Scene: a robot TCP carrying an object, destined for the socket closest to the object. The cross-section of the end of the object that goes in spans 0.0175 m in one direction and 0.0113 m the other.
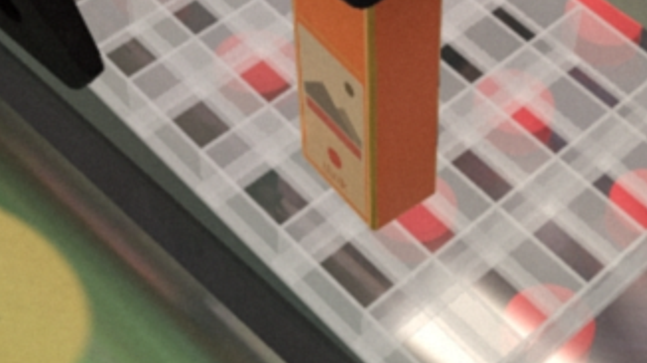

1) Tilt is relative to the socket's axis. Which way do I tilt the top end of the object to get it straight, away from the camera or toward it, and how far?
Toward the camera, 3 degrees

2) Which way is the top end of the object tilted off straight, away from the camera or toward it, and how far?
Away from the camera, 3 degrees

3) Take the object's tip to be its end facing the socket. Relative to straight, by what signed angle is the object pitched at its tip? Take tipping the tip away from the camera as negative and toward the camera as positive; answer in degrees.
+3°

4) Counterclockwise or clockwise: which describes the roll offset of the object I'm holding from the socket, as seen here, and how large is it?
Clockwise, 6°.

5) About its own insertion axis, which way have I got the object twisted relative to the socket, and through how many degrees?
Clockwise, through 6 degrees.

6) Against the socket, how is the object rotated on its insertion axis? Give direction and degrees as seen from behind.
Clockwise 6°

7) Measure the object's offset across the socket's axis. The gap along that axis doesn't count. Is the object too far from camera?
No

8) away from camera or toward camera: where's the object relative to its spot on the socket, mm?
toward camera, 1.6 mm

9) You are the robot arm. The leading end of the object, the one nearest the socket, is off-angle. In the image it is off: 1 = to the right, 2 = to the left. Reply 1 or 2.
1

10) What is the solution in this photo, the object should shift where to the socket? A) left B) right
A

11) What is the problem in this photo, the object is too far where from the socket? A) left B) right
B
